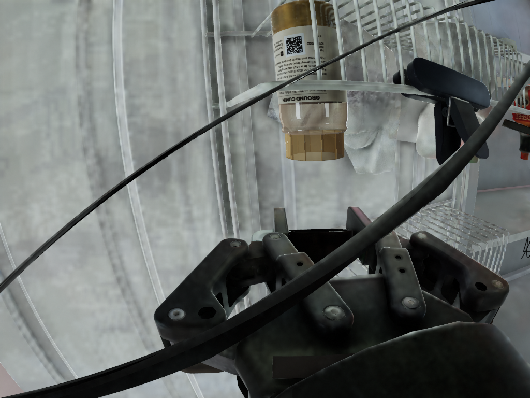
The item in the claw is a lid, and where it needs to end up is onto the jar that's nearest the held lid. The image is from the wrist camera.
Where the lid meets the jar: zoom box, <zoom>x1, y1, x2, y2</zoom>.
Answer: <zoom>220, 80, 400, 260</zoom>
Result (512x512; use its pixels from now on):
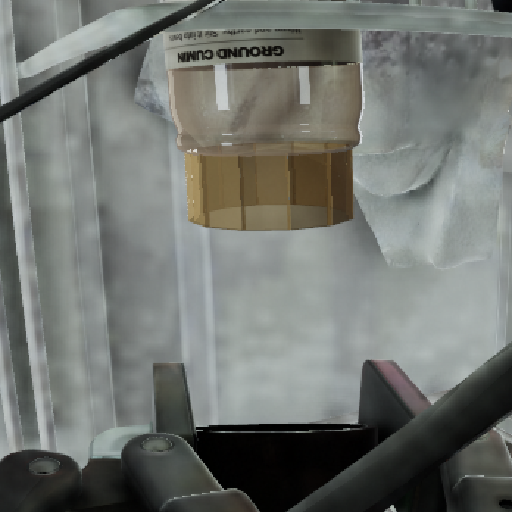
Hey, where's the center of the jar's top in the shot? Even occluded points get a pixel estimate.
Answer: [272, 216]
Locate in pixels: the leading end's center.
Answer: [277, 427]
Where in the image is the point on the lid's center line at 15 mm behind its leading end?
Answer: [277, 494]
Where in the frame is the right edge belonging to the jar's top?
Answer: [354, 214]
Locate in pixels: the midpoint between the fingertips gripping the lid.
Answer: [271, 398]
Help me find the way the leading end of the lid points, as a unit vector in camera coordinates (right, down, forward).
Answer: [0.00, -1.00, 0.08]
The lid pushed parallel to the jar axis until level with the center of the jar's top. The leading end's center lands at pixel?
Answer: [274, 233]
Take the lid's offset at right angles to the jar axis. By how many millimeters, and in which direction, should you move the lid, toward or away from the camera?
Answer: 22 mm away from the camera
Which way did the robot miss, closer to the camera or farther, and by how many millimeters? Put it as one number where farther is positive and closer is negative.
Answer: -22 mm
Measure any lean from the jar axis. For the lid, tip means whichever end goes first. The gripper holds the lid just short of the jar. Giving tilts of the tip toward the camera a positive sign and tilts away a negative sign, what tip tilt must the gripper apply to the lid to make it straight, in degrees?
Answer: +22°
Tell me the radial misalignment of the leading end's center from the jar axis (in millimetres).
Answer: 22 mm
